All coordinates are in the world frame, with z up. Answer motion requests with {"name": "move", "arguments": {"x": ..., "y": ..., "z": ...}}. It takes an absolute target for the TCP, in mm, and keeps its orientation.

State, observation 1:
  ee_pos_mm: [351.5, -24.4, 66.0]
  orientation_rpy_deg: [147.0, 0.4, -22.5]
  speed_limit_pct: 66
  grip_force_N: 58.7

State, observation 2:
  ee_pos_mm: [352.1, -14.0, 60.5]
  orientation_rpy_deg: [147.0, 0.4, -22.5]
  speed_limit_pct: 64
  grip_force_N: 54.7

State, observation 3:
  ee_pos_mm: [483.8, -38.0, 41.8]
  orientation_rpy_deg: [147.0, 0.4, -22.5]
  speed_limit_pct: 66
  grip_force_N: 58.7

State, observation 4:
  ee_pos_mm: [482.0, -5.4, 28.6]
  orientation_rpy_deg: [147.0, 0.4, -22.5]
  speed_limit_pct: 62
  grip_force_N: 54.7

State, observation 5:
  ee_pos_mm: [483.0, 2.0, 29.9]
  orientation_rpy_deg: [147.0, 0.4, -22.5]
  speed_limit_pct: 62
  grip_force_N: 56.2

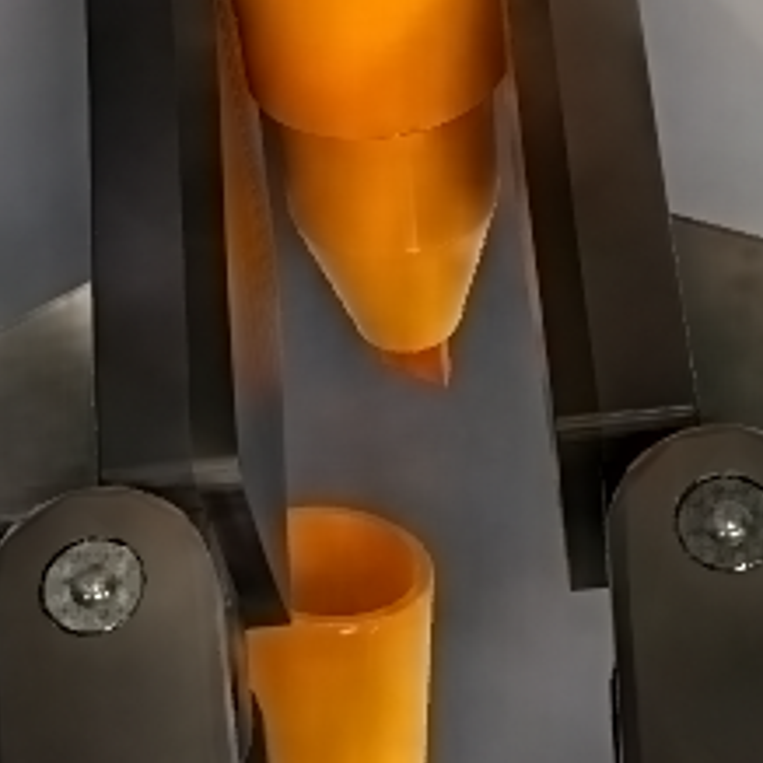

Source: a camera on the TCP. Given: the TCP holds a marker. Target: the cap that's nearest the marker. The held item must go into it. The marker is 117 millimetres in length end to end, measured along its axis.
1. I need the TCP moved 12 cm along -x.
{"name": "move", "arguments": {"x": 363.0, "y": 2.0, "z": 29.9}}

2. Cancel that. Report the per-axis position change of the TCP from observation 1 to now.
[131.5, 26.4, -36.1]
